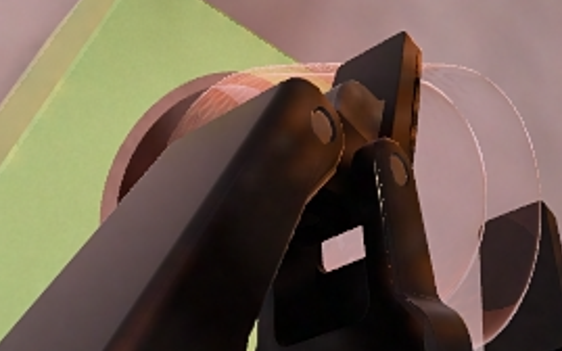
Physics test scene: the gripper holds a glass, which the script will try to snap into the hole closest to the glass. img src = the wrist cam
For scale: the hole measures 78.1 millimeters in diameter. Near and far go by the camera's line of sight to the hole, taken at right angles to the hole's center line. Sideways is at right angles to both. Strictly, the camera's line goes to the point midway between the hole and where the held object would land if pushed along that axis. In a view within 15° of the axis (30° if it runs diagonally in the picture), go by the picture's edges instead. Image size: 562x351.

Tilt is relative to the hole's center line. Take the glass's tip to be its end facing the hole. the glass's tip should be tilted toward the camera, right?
yes
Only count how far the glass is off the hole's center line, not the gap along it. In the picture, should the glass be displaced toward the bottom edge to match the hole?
Yes
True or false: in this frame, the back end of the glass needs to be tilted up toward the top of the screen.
False
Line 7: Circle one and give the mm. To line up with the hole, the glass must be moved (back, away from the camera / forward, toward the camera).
Back, away from the camera, 4.9 mm
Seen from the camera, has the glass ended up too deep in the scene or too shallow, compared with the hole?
Too shallow
